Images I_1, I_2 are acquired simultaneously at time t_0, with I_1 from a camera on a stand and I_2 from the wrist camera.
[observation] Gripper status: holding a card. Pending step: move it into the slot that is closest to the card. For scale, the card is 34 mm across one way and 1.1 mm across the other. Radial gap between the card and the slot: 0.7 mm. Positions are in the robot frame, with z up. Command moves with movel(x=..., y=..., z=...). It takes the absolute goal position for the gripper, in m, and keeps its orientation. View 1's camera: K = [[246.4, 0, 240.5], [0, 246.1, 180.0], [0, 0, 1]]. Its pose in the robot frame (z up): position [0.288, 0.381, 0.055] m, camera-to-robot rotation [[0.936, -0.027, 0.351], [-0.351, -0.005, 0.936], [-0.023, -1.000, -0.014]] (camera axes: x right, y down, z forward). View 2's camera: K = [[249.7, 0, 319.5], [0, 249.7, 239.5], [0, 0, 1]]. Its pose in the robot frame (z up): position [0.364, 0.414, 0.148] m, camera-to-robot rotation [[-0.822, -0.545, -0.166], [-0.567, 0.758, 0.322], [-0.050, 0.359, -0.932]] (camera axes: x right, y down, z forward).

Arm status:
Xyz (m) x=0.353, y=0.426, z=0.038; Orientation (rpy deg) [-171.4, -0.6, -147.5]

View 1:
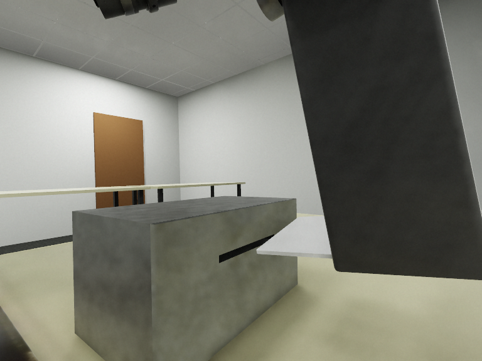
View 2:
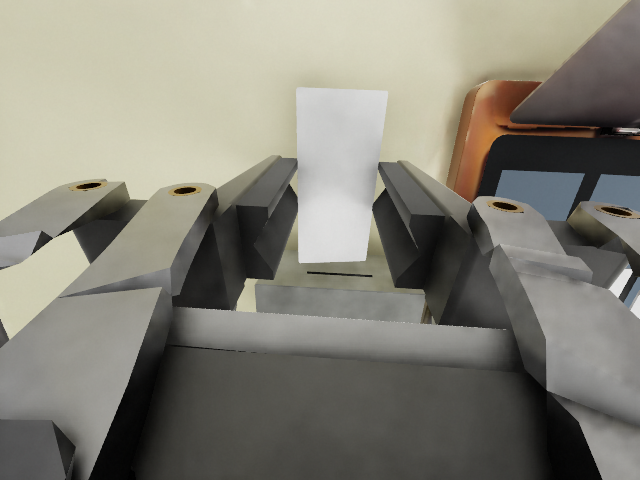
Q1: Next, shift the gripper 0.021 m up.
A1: movel(x=0.353, y=0.426, z=0.059)
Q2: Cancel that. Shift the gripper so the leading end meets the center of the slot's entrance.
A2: movel(x=0.344, y=0.432, z=0.032)
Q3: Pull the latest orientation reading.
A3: [-171.4, -0.6, -147.5]
